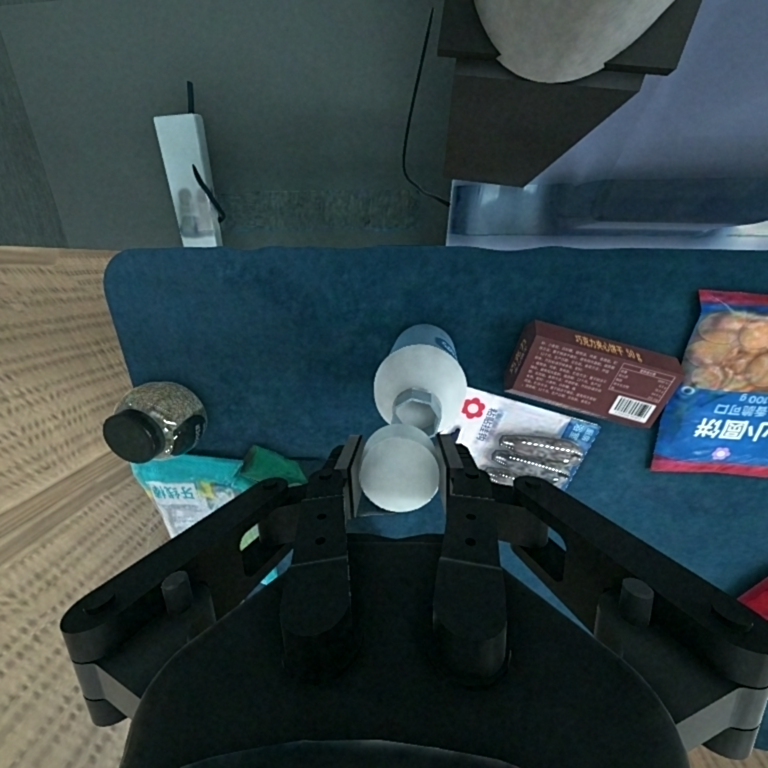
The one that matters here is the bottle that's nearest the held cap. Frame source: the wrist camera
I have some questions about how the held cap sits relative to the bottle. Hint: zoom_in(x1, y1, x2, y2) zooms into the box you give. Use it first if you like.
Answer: zoom_in(300, 370, 470, 540)
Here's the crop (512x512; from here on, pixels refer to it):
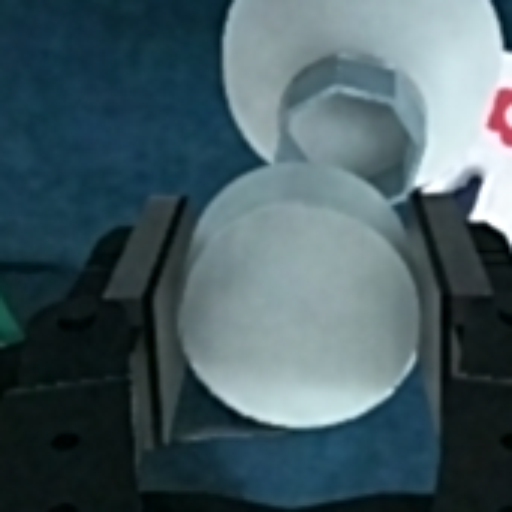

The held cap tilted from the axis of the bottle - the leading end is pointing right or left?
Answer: Left

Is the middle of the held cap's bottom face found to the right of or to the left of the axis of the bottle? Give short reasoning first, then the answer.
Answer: Leading end at [299, 268], bottle at [347, 154]
Gap along the axis ≈ 38.7 mm
Pushed straight on, it lands at [319, 154]
Its miss has a component of 27.9 px left
Scale that way ≈ 5.06 px/mm
Offset = 27.9 / 5.06 = 5.5 mm
Answer: Left

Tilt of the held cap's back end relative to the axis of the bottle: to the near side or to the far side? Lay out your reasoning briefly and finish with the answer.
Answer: If it were straight, the held cap would be seen about 36° from end-on
It's seen about 24° from end-on
Its back end leans 36 - 24 = 12° to the near side, so its leading end points to the far side
Answer: Near side

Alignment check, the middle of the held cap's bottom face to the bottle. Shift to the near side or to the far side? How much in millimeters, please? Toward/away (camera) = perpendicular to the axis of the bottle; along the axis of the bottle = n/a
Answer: Near side, 0.9 mm
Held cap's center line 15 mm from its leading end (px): [300, 312]
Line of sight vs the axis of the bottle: 28°
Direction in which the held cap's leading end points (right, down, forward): [0.05, -0.19, 0.98]
